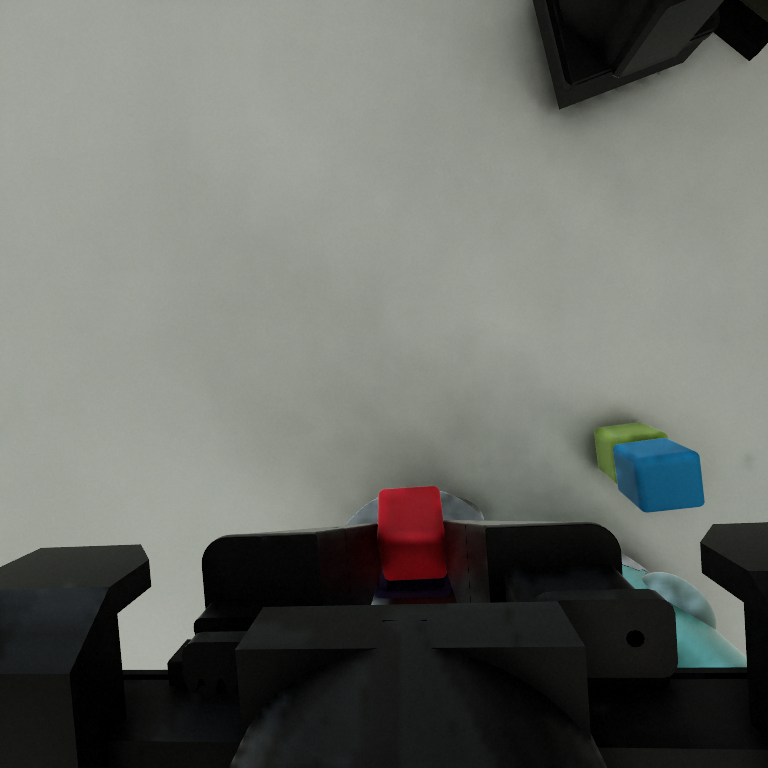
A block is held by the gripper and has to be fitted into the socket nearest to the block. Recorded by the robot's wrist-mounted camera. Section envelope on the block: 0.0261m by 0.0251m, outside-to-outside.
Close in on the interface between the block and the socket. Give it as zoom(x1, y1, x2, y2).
zoom(360, 500, 490, 630)
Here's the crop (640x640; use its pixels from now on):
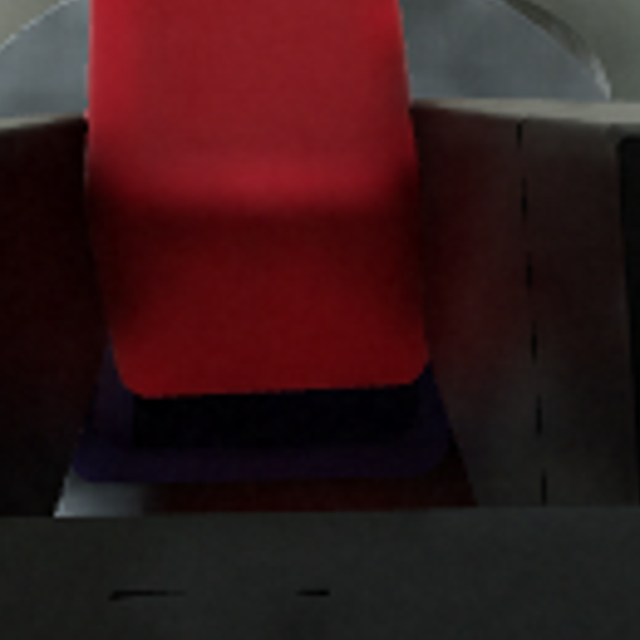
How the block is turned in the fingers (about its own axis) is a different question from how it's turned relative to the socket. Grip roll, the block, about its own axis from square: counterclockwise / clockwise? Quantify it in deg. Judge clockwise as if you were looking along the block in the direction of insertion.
1° counterclockwise
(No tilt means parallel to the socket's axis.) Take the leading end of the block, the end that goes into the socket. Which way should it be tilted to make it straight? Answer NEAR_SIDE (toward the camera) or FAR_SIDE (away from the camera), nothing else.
FAR_SIDE
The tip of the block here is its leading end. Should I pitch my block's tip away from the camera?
Yes.
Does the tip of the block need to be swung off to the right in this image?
Yes.
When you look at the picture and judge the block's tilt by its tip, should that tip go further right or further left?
The tip should go further right.
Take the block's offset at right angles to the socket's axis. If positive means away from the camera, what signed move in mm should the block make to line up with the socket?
+0.9 mm
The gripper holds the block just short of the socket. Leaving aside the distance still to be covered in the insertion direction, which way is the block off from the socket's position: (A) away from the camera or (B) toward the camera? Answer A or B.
B
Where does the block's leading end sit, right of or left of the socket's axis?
right
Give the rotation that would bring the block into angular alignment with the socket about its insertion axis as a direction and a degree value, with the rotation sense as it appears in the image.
clockwise 3 deg
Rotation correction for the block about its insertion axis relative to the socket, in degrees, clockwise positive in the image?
+3
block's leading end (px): [267, 255]
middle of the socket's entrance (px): [254, 281]
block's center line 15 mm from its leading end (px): [254, 145]
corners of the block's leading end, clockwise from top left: [126, 135], [395, 119], [430, 394], [123, 408]
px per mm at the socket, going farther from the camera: 11.0
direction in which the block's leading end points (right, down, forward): [0.11, 0.83, 0.54]
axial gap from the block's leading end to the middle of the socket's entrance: 5.0 mm
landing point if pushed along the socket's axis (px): [275, 285]
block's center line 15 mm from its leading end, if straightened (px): [241, 156]
